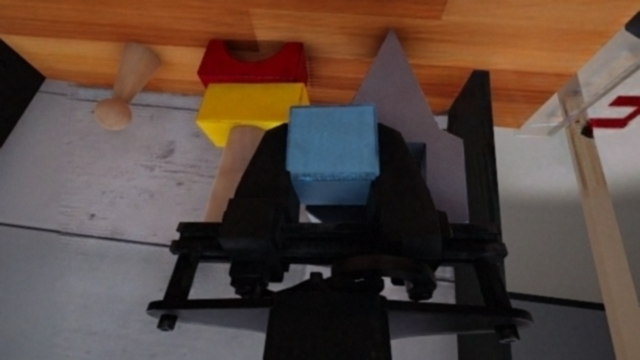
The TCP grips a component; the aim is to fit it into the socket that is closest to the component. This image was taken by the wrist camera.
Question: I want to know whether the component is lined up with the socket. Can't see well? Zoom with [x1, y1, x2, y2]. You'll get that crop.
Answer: [150, 20, 470, 340]
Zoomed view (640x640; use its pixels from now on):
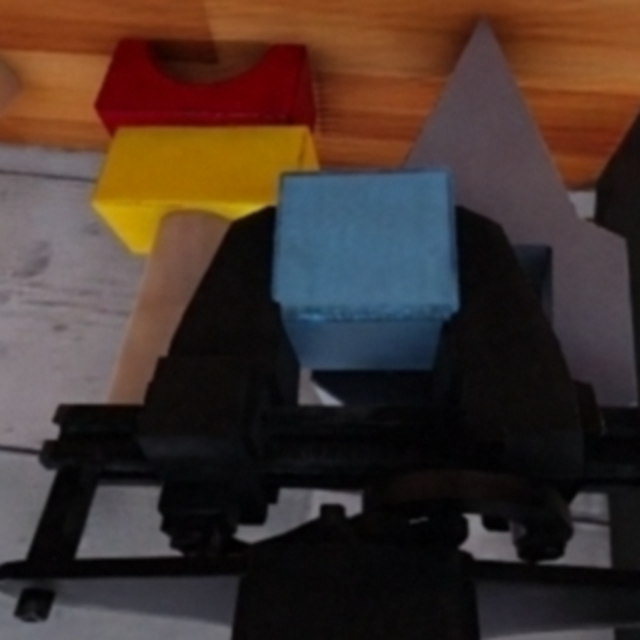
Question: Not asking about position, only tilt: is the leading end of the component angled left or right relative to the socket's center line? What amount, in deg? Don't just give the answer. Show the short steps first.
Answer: Leading end at [369, 306]
20 mm back along its center line: [365, 263]
If it were straight, that would be at [355, 257]
The difference has a component of 9.5 px right
At about 5.51 px/mm, that's 9.5 / 5.51 = 1.7 mm
Its back end leans asin(1.7 / 20) = 5° that way, so its leading end points left
So: left, 5 deg
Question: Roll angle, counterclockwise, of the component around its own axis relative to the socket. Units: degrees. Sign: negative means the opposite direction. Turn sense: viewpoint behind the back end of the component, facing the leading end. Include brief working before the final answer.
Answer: Across its leading end, its midline runs from [298, 307] to [441, 305]
Matched to the socket, that would run from [298, 300] to [441, 312]
So it's rolled about 6° counterclockwise
So: 6
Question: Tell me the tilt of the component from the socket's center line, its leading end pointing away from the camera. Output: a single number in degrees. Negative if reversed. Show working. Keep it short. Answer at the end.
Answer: Leading end at [369, 306]
20 mm back along its center line: [365, 263]
If it were straight, that would be at [355, 257]
The difference has a component of 7.1 px toward the camera
At about 4.73 px/mm, that's 7.1 / 4.73 = 1.5 mm
Its back end leans asin(1.5 / 20) = 4° that way, so its leading end points away from the camera
So: 4
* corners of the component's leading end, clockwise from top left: [301, 247], [439, 244], [444, 371], [295, 371]
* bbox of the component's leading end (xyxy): [295, 244, 444, 371]
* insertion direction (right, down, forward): [0.16, 0.43, 0.89]
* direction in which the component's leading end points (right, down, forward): [0.08, 0.37, 0.93]
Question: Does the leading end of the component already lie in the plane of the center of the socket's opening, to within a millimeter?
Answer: no
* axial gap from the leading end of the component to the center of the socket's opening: 6.0 mm
